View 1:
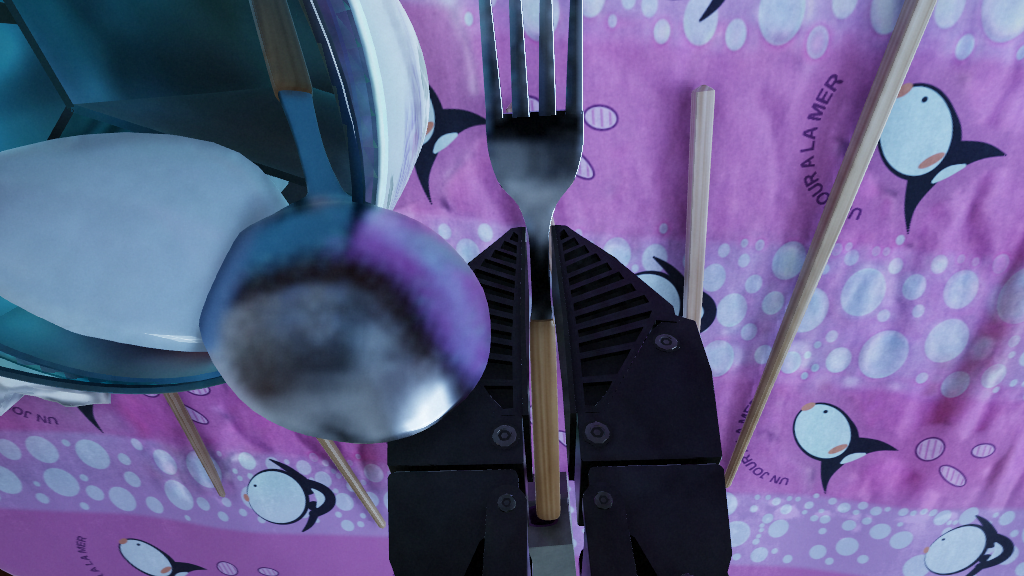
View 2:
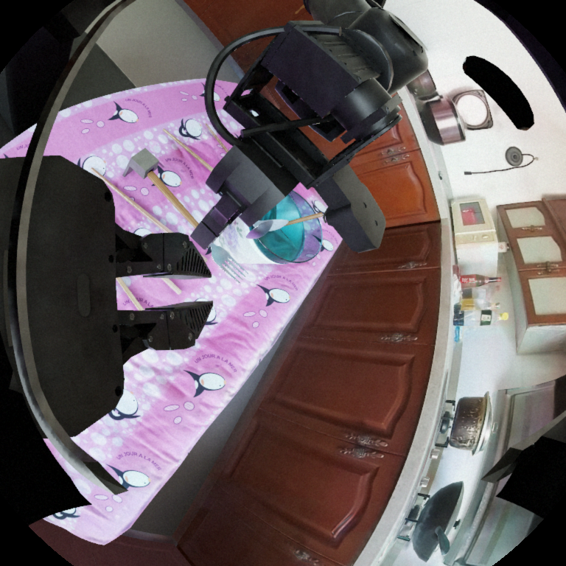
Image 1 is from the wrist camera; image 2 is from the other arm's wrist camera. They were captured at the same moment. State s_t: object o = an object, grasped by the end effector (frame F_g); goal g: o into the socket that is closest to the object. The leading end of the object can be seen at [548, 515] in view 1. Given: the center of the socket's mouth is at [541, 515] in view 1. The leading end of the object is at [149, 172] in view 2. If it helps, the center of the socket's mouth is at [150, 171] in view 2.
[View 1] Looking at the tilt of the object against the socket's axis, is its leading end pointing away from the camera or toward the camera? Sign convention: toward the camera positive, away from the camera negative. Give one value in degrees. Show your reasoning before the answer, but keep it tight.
If it were straight, the object would be seen about 27° from end-on
It's seen about 32° from end-on
Its tail end leans 32 - 27 = 5° away from the camera, so its leading end points toward the camera
Answer: 5
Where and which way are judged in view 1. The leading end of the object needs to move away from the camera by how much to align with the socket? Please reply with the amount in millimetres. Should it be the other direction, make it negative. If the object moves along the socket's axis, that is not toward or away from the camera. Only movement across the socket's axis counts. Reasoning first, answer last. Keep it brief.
View 1: leading end at [548, 515], socket at [541, 515]
View 2: leading end at [149, 172], socket at [150, 171]
Let g be the gap along the axis, d the offset away from view 1's camera, and s the offset to the right in view 1
s ≈ 2.8 mm
In view 1 it looks -0.3 mm out along the axis: 0.46 g + 0.89 d - 0.01 s = -0.3
In view 2 it looks -0.1 mm out along the axis: 0.94 g + 0.3 d - 0.13 s = -0.1
Solving: g = 0.5 mm, d = -0.5 mm
Answer: 0.5
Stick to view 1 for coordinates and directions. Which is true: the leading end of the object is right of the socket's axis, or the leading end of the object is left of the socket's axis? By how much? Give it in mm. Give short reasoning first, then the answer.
Leading end at [548, 515], socket at [541, 515]
Gap along the axis ≈ 0.5 mm
Pushed straight in, it lands at [548, 515]
Its miss has a component of 6.5 px right
Scale that way ≈ 2.3 px/mm
Offset = 6.5 / 2.3 = 2.8 mm
Answer: right, 2.8 mm
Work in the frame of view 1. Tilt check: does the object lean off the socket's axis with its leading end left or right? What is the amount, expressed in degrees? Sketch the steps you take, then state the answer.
Leading end at [548, 515]
50 mm back along its center line: [545, 437]
If it were straight, that would be at [537, 447]
The difference has a component of 10.0 px right
At about 2.67 px/mm, that's 10.0 / 2.67 = 3.7 mm
Its tail end leans asin(3.7 / 50) = 4° that way, so its leading end points left
Answer: left, 4°
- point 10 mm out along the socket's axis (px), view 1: [539, 503]
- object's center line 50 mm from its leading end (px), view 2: [171, 198]
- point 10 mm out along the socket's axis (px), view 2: [155, 175]
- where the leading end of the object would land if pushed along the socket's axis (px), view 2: [149, 172]
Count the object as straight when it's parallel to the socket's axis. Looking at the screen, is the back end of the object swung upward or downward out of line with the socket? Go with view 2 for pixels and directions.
downward
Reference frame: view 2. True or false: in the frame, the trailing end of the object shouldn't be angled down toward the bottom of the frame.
True
